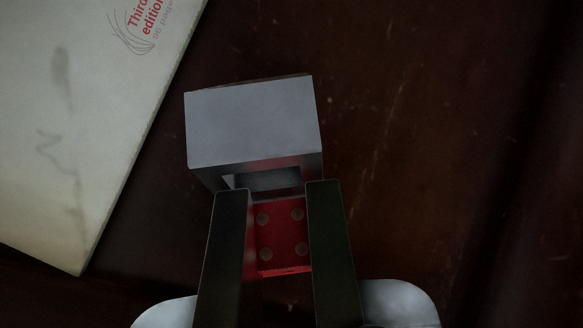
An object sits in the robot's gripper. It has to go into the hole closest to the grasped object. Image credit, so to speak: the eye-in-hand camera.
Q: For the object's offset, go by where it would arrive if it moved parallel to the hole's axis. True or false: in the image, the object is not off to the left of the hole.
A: True
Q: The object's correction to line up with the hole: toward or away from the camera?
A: Toward
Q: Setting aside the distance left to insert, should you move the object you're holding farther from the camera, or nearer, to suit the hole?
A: Nearer
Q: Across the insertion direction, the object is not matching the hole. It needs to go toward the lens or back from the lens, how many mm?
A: Toward the lens, 9.2 mm.
